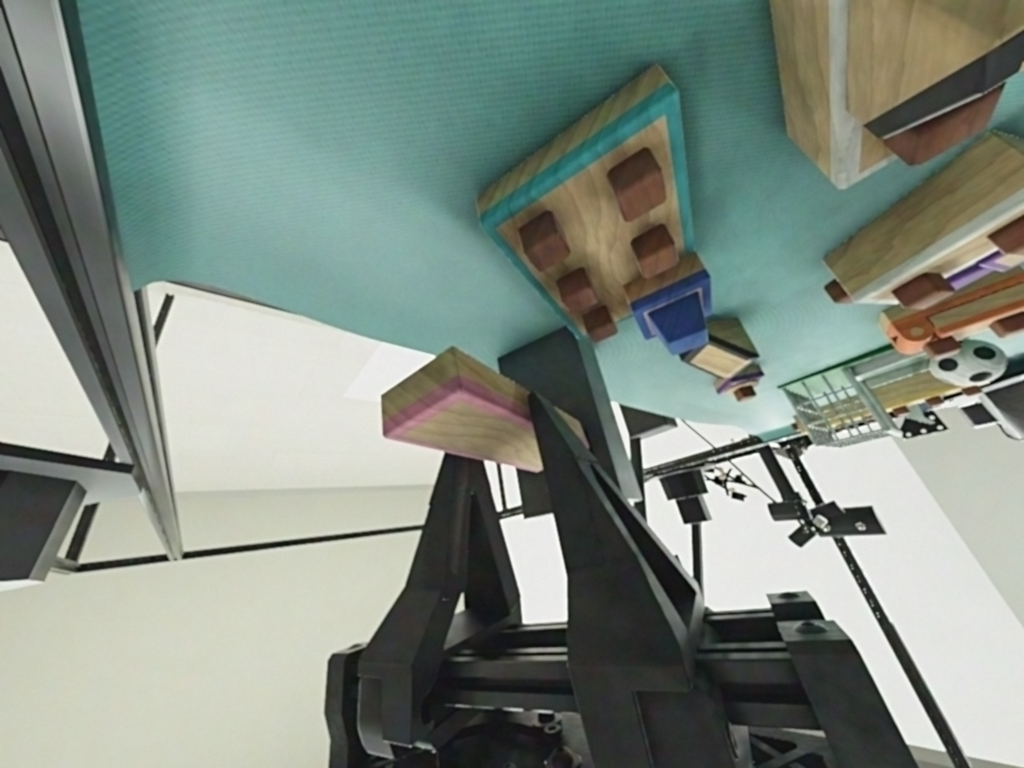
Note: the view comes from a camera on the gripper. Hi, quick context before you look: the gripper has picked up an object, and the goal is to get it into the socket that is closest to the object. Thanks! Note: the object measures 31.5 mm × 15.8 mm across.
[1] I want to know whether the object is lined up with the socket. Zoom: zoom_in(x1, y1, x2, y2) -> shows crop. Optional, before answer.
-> zoom_in(340, 240, 660, 560)
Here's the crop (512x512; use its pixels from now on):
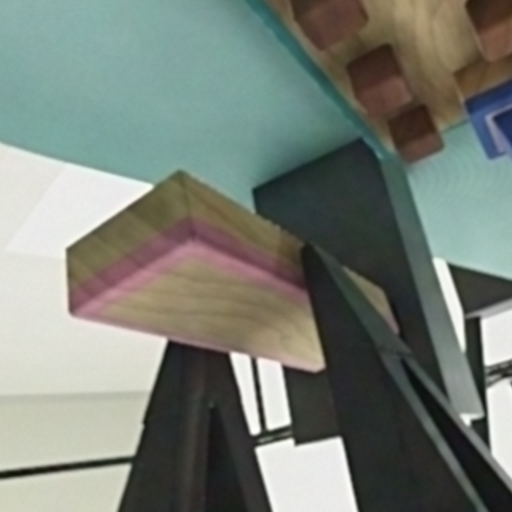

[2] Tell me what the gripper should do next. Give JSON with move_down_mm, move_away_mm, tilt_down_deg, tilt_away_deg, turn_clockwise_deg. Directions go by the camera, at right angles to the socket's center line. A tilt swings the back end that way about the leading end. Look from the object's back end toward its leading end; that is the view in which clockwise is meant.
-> {"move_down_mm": 0.3, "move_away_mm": 2.2, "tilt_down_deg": 1, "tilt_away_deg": -1, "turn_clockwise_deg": 7}

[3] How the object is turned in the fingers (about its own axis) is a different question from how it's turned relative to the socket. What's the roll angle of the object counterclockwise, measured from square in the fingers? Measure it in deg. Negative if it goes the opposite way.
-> 6.9

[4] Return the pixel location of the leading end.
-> (348, 330)

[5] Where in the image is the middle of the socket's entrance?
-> (352, 333)

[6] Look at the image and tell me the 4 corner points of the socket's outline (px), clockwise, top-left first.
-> (303, 321), (392, 292), (407, 346), (313, 372)

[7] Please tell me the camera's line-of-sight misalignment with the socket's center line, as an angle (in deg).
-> 24.5

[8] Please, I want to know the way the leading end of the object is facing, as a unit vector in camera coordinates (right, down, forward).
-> [0.53, 0.31, 0.79]

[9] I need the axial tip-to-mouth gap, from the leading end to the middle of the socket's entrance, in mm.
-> 8

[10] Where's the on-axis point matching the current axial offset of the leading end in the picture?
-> (341, 329)

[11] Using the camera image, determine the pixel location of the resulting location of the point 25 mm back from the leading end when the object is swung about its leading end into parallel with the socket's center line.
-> (312, 318)

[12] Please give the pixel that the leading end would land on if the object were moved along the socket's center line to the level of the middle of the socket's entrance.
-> (358, 334)
